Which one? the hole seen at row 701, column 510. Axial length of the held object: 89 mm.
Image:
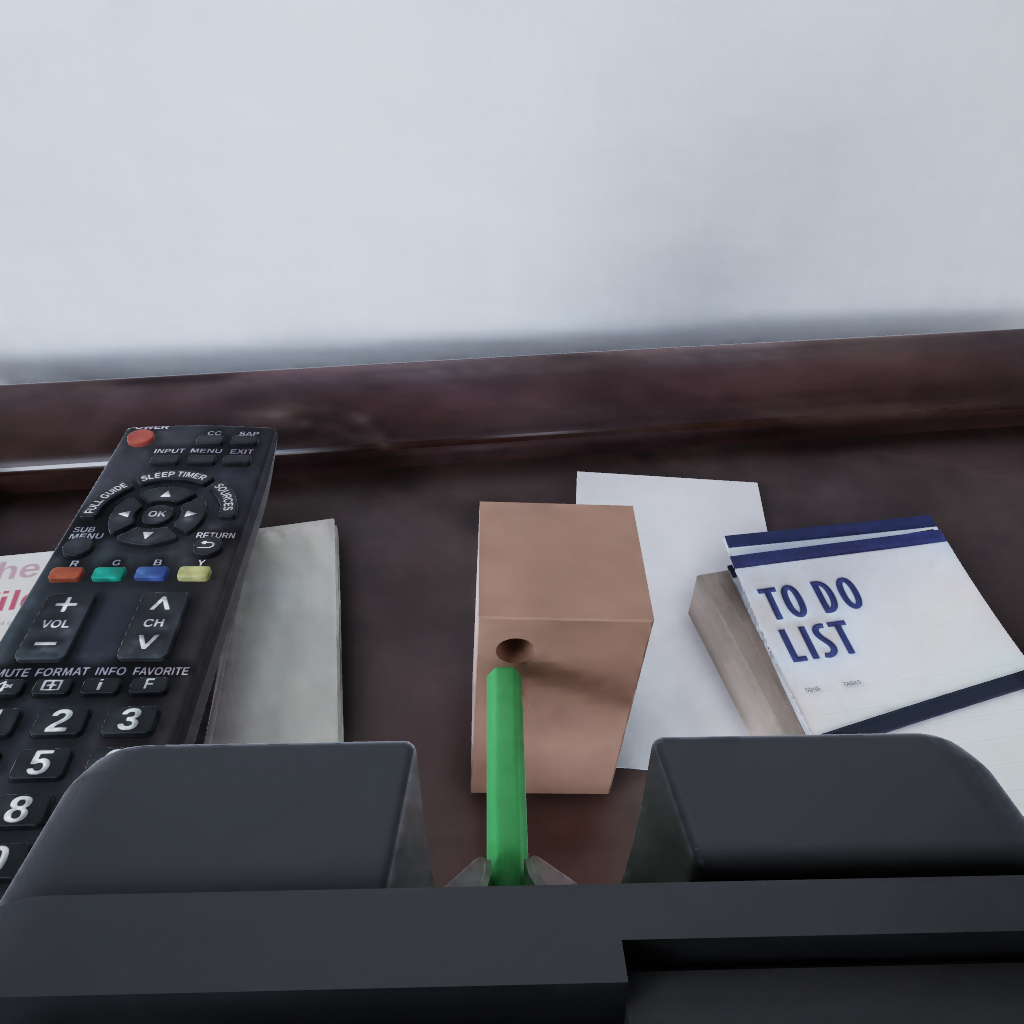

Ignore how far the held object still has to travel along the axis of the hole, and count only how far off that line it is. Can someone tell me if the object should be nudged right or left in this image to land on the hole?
It should be nudged right.
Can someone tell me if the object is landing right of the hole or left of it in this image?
It's landing left of it.
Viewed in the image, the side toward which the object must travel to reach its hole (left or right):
Right
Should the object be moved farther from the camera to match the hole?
Yes
